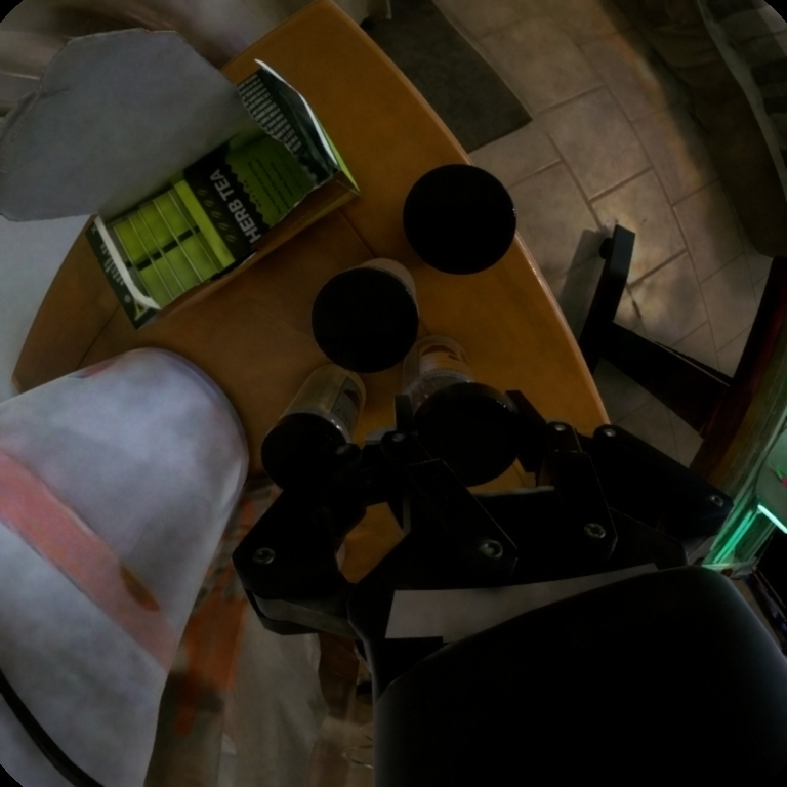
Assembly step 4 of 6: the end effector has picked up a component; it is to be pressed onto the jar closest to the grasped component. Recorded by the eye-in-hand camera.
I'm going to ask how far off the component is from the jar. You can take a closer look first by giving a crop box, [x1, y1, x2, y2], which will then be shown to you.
[350, 330, 530, 510]
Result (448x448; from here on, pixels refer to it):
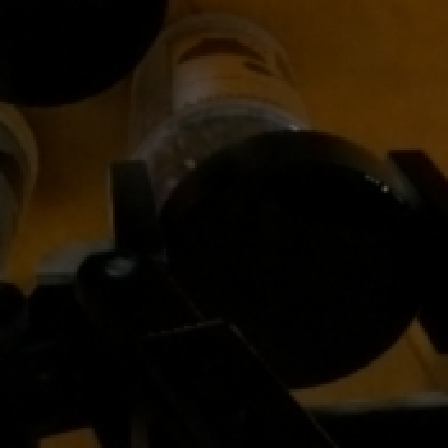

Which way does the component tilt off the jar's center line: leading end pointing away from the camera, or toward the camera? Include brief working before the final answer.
Leading end at (285, 248)
10 mm back along its center line: (293, 282)
If it were straight, that would be at (292, 278)
The difference has a component of 3.7 px away from the camera
At about 5.26 px/mm, that's 3.7 / 5.26 = 0.7 mm
Its back end leans asin(0.7 / 10) = 4° that way, so its leading end points toward the camera
So: Toward

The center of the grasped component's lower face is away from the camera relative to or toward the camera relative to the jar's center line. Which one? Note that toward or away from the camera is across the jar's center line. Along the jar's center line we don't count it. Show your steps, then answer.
Leading end at (285, 248), jar at (231, 213)
Gap along the axis ≈ 26.0 mm
Pushed straight on, it lands at (269, 183)
Its miss has a component of 22.5 px toward the camera
Scale that way ≈ 4.56 px/mm
Offset = 22.5 / 4.56 = 4.9 mm
So: Toward

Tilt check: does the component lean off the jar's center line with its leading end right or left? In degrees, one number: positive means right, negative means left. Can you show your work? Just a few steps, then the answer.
Leading end at (285, 248)
10 mm back along its center line: (293, 282)
If it were straight, that would be at (292, 278)
The difference has a component of 0.6 px right
At about 6.24 px/mm, that's 0.6 / 6.24 = 0.1 mm
Its back end leans asin(0.1 / 10) = 1° that way, so its leading end points left
So: -1

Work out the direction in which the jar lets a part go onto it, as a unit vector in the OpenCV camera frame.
[0.05, -0.40, 0.92]

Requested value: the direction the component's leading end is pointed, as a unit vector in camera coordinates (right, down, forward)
[0.03, -0.46, 0.89]
